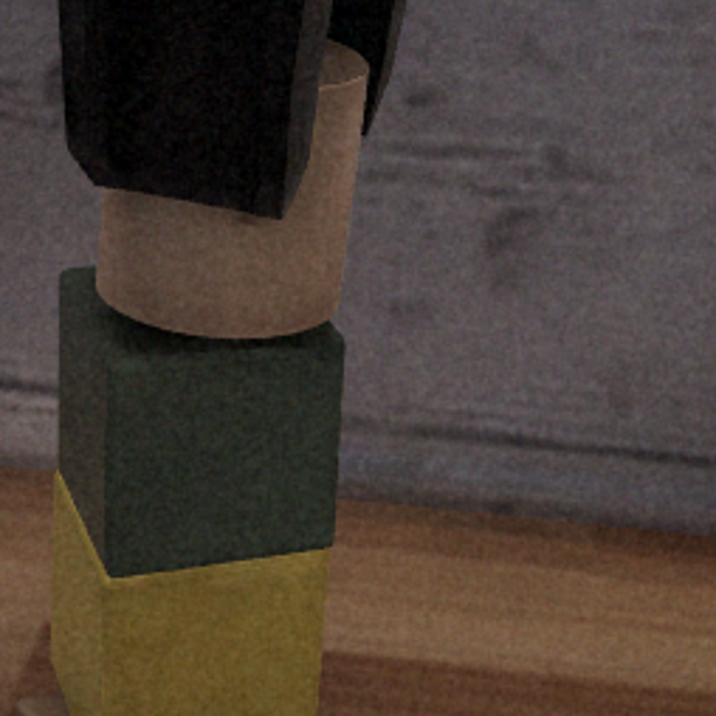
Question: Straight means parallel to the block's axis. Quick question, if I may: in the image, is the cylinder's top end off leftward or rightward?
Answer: It is off 2.5° rightward.
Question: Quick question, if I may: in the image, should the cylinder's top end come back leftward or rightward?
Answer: It should come back 2.5° leftward.
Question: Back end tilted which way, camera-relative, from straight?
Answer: Away from the camera.
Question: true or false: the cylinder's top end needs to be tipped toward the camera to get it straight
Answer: true
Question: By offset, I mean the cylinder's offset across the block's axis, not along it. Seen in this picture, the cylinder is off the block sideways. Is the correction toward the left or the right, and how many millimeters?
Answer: Toward the left, 2.2 mm
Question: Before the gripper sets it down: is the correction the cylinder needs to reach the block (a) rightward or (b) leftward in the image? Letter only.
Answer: b
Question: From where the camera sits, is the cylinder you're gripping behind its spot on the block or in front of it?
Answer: In front
